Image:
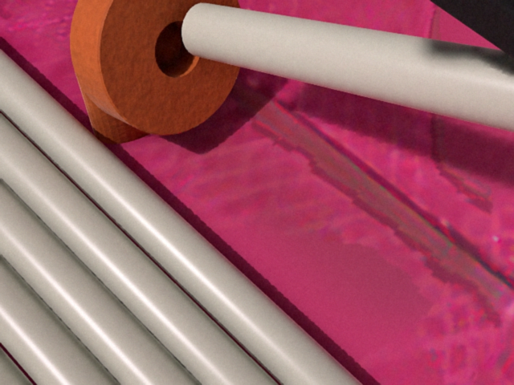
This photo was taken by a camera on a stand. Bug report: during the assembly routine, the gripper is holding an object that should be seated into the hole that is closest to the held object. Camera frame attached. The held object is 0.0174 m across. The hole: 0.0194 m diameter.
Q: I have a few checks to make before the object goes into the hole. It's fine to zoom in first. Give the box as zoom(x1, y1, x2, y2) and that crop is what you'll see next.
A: zoom(90, 0, 380, 290)
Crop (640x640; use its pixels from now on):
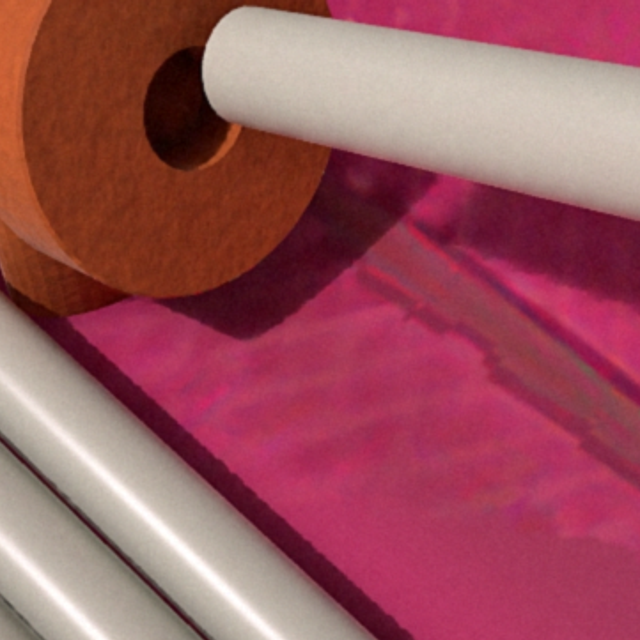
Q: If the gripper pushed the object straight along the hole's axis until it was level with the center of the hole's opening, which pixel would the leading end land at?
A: [209, 56]
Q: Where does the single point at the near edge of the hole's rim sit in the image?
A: [144, 95]
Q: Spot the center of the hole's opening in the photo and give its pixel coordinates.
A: [195, 109]
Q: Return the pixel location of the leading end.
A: [246, 66]
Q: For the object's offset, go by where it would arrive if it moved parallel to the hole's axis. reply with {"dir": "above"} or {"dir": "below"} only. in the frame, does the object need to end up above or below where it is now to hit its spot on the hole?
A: {"dir": "below"}
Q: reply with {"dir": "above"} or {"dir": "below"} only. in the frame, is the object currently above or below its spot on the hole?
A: {"dir": "above"}
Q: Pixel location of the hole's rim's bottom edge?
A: [180, 170]
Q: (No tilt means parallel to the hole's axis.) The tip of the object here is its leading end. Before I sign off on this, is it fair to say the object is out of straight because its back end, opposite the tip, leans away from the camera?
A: Yes
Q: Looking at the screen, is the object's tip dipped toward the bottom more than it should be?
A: Yes
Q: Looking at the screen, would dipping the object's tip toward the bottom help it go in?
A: No
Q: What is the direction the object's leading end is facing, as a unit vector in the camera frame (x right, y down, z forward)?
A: [-0.73, -0.30, 0.62]
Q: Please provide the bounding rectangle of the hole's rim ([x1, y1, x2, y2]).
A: [142, 45, 245, 171]
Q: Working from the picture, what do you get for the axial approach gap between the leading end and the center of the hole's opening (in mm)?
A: 9.3 mm
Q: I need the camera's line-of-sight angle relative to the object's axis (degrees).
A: 43°
